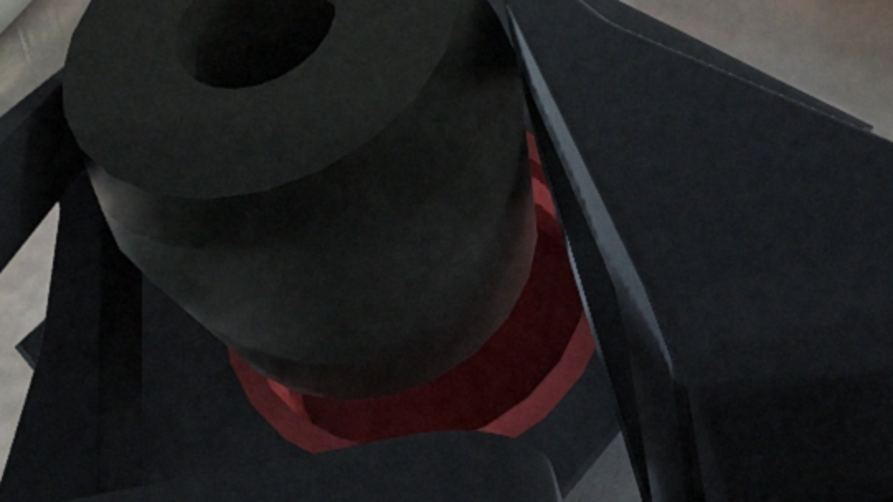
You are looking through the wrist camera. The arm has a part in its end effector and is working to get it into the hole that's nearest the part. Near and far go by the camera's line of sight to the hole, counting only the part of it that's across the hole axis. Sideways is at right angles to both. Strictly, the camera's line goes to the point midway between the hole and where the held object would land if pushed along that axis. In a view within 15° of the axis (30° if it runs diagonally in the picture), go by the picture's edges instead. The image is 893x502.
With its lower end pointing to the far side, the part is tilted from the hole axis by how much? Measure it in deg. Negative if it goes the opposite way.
-1
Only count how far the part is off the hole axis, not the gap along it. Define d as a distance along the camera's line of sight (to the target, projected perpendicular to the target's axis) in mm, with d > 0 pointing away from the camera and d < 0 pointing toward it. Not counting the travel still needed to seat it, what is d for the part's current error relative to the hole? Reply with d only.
2.8
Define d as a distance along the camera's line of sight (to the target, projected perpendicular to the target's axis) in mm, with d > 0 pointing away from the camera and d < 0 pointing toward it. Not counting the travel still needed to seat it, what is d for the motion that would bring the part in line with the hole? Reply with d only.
-2.8
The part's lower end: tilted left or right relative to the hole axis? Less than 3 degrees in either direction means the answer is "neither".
neither
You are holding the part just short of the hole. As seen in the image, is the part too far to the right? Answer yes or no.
No
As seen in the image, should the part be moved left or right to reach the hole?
Right
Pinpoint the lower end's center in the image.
[368, 237]
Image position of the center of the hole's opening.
[410, 272]
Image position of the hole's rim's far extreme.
[344, 151]
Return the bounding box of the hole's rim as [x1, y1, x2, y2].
[244, 128, 588, 447]
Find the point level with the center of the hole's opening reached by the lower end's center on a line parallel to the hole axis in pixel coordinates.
[384, 267]
